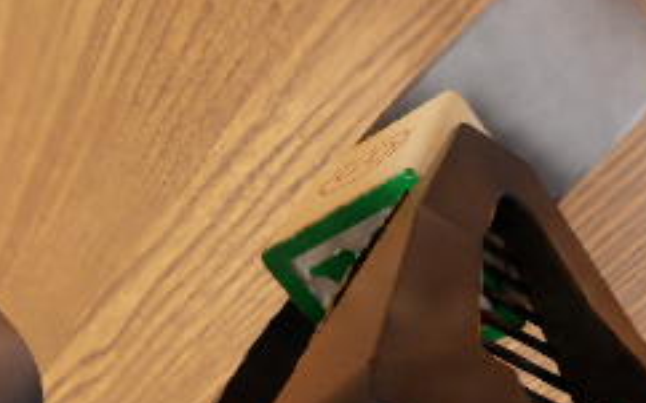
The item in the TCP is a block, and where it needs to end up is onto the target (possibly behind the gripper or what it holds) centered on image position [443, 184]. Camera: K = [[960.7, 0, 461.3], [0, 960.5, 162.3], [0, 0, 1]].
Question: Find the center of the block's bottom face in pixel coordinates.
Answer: [436, 194]

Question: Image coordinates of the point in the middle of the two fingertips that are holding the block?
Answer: [418, 216]

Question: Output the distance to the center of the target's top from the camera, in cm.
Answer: 16.7 cm

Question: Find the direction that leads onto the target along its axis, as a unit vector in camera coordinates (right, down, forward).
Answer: [0.34, -0.32, 0.89]

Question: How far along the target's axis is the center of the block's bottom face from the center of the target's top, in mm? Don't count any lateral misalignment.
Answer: 3.7 mm

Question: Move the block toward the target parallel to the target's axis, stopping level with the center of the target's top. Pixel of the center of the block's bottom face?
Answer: [443, 187]

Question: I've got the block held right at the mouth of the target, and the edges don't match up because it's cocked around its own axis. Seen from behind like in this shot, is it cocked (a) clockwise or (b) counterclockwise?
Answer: a

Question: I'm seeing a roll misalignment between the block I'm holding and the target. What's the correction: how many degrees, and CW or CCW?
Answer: 15° CCW

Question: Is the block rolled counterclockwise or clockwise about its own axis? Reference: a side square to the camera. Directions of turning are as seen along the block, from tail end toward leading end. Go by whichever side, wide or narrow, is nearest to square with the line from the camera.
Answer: Clockwise

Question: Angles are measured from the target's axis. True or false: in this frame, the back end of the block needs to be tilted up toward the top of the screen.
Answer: True
